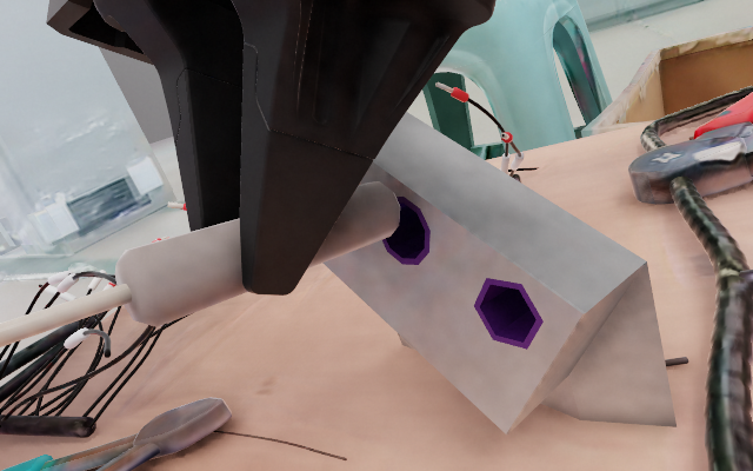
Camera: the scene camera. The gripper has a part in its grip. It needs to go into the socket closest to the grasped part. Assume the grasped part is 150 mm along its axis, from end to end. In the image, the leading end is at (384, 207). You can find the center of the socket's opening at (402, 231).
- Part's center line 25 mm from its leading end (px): (317, 229)
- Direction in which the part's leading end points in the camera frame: [0.71, -0.27, 0.65]
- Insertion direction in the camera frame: [0.71, -0.29, 0.64]
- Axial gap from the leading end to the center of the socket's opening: 5.9 mm
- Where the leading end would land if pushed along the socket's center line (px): (398, 202)
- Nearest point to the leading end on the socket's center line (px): (389, 236)

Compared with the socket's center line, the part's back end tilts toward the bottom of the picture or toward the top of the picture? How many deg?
Up, 1 degree

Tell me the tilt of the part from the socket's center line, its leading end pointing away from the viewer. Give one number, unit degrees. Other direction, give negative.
1

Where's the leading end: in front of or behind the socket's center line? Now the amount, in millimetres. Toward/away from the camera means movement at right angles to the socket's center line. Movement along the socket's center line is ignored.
In front, 2.9 mm

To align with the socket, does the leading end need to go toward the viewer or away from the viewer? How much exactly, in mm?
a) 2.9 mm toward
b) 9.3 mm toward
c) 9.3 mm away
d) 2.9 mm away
d
